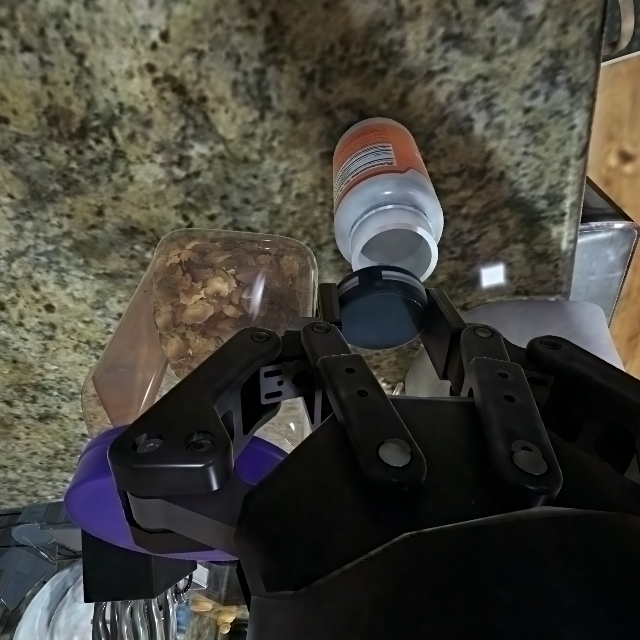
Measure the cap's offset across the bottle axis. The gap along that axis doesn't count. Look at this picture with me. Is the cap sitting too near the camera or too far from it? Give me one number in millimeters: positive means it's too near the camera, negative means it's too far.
-9.1 mm
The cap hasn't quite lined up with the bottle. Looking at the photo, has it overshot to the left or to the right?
It has overshot to the left.
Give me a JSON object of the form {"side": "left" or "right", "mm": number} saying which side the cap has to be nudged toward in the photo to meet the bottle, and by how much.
{"side": "right", "mm": 9.3}
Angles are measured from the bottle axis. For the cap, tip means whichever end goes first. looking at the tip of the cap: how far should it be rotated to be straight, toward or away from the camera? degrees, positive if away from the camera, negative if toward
+6.6°
